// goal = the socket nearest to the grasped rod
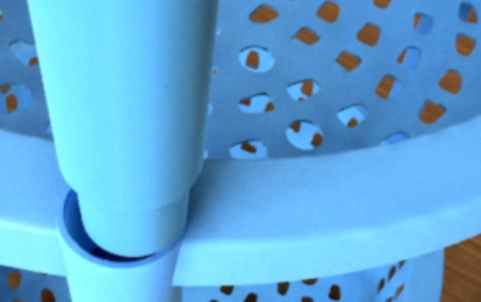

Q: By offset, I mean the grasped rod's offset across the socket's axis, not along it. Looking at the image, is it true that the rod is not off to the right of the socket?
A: No
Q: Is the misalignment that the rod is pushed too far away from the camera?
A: No
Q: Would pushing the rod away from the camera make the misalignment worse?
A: No
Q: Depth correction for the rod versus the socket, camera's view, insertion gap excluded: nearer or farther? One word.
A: farther
